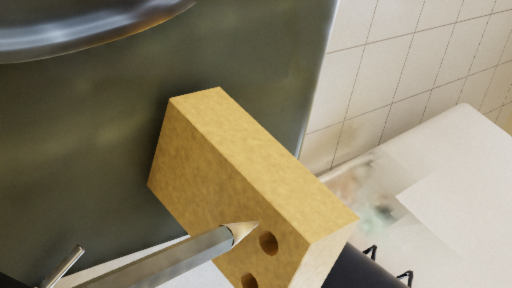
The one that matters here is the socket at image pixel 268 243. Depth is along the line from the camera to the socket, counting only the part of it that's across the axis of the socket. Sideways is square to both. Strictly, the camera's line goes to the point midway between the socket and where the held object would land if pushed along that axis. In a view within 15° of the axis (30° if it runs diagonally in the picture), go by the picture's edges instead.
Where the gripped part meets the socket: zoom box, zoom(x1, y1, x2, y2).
zoom(150, 118, 320, 288)
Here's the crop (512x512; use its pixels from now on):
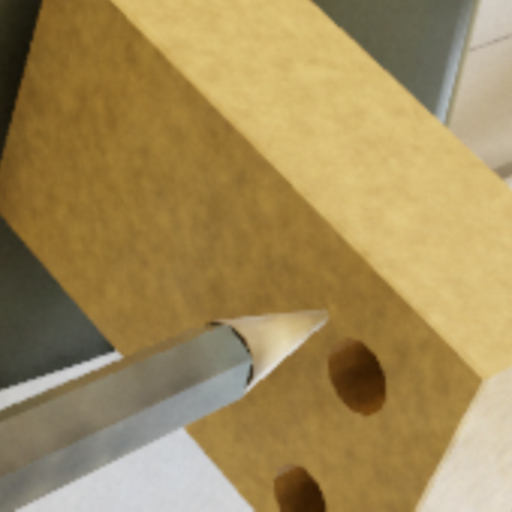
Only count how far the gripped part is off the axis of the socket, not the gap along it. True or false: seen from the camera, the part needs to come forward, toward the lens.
False
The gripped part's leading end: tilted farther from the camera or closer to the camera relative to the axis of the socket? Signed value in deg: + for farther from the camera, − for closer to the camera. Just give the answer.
+14.9
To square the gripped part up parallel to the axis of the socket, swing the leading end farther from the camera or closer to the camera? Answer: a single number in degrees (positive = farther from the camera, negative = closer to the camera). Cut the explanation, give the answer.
-14.9
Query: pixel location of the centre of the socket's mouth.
(356, 376)
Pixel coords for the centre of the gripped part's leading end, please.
(324, 314)
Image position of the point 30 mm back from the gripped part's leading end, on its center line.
(113, 412)
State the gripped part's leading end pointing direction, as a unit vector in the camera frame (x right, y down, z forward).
[0.54, -0.14, 0.83]
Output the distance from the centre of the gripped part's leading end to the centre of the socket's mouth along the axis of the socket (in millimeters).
7 mm
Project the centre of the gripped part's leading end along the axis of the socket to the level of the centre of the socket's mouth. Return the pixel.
(382, 289)
